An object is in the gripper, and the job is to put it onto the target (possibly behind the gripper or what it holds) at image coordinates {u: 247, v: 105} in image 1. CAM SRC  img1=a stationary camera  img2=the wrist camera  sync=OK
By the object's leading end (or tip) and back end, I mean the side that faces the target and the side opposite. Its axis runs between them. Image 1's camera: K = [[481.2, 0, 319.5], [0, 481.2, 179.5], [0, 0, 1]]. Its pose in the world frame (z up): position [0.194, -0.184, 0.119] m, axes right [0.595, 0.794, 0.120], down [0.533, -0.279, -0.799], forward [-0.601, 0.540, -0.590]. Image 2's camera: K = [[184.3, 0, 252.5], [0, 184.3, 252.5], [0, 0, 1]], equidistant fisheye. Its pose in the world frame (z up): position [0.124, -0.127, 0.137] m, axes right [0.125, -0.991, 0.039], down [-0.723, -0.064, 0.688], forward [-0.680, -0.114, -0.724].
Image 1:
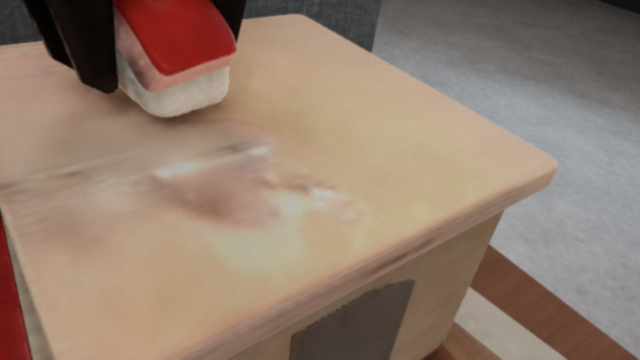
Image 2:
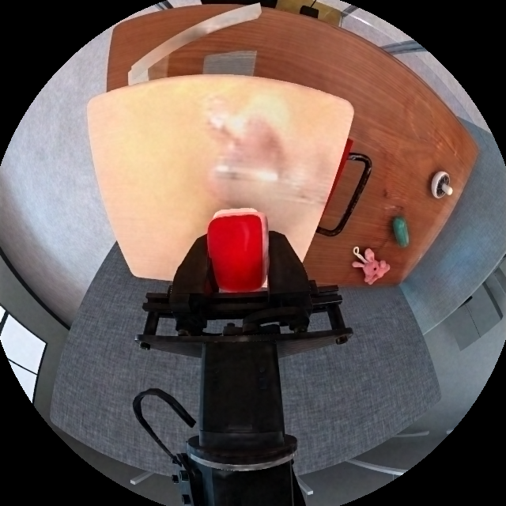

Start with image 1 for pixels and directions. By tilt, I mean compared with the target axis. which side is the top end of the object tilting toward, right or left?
right

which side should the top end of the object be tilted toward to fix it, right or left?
left

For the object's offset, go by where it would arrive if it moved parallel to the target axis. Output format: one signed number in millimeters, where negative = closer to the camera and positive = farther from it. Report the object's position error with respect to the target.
7.1

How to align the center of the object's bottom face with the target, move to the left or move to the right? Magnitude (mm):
right, 29.6 mm

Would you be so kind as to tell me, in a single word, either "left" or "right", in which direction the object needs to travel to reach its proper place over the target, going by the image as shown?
right

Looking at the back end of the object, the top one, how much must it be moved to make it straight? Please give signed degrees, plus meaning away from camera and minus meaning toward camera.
+4°

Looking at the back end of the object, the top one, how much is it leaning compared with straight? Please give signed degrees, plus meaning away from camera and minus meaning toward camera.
-4°

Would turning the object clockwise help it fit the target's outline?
Yes.

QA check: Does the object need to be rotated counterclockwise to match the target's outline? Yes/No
No
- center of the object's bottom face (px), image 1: (156, 77)
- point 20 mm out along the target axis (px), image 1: (248, 49)
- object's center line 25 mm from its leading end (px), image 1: (153, 3)
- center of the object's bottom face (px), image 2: (239, 240)
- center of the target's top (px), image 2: (203, 208)
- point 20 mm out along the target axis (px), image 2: (196, 226)
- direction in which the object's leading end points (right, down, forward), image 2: [-0.04, -0.62, 0.78]
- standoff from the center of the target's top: 6.3 mm
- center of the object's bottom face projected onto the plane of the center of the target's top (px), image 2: (239, 234)
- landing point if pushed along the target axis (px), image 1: (157, 94)

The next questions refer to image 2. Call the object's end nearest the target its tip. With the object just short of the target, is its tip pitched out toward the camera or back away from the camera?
Back away from the camera
